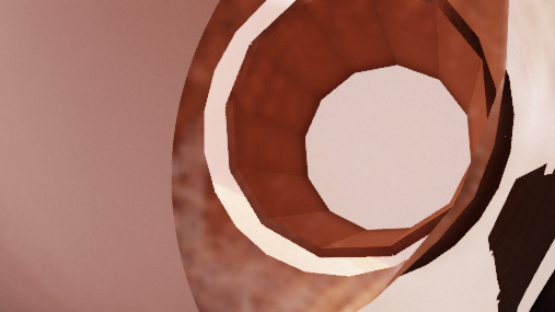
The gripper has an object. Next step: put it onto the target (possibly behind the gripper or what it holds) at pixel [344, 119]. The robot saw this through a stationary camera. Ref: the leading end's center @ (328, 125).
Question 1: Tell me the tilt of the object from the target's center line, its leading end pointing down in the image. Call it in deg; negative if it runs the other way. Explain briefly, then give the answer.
Leading end at (328, 125)
20 mm back along its center line: (255, 93)
If it were straight, that would be at (261, 85)
The difference has a component of 7.2 px down in the image
At about 11.45 px/mm, that's 7.2 / 11.45 = 0.6 mm
Its back end leans asin(0.6 / 20) = 2° that way, so its leading end points up in the image
Final answer: -2
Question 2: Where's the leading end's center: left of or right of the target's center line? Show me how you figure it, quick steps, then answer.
Leading end at (328, 125), target at (344, 119)
Gap along the axis ≈ 2.0 mm
Pushed straight on, it lands at (332, 128)
Its miss has a component of 11.7 px left
Scale that way ≈ 6.84 px/mm
Offset = 11.7 / 6.84 = 1.7 mm
Final answer: left
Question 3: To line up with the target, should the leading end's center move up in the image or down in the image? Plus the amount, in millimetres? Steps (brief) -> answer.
Leading end at (328, 125), target at (344, 119)
Gap along the axis ≈ 2.0 mm
Pushed straight on, it lands at (332, 128)
Its miss has a component of 8.0 px down in the image
Scale that way ≈ 7.06 px/mm
Offset = 8.0 / 7.06 = 1.1 mm
Final answer: 1.1 mm up
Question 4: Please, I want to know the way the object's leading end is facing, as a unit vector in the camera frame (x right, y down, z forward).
[0.38, -0.04, 0.92]
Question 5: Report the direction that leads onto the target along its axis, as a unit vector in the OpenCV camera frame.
[0.35, 0.00, 0.94]
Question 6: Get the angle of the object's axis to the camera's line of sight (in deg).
21
